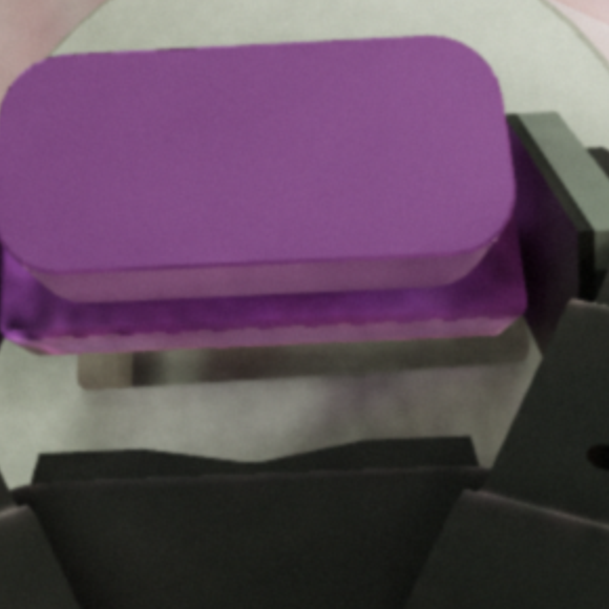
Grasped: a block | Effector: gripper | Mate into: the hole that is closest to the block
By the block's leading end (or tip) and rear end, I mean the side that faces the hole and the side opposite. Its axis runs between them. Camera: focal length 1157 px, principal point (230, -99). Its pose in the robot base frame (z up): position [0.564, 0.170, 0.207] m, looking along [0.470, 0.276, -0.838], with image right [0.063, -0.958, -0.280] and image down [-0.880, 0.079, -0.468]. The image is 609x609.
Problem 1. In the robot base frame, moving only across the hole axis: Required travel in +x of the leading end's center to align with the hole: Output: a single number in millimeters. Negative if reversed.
-1.9
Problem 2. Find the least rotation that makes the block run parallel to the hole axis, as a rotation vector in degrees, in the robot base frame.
[-14, 1, 0]
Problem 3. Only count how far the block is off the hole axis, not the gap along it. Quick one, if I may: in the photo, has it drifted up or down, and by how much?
Up, 1.9 mm
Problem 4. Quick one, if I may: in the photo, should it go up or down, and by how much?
Down, 1.9 mm
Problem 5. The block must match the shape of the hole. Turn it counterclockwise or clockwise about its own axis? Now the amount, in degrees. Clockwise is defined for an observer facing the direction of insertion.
Clockwise, 0.5°
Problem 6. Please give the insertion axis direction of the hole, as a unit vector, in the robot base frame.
[0.00, 0.00, -1.00]
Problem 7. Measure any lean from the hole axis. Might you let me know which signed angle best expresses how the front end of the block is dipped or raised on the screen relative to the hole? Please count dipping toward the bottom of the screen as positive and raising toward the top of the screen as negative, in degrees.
-1.7°
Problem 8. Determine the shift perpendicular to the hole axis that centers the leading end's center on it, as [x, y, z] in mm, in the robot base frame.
[-1.9, -1.2, 0.0]
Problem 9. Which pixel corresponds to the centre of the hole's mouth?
(287, 256)
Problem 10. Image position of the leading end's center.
(259, 224)
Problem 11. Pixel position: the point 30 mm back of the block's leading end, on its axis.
(252, 168)
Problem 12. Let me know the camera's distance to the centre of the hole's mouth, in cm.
17.6 cm
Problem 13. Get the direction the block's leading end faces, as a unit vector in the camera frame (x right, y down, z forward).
[0.05, 0.46, 0.89]
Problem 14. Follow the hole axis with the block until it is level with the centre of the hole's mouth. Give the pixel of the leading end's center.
(280, 243)
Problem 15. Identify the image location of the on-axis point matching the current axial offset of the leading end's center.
(267, 238)
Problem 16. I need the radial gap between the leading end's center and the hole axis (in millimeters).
2.2 mm
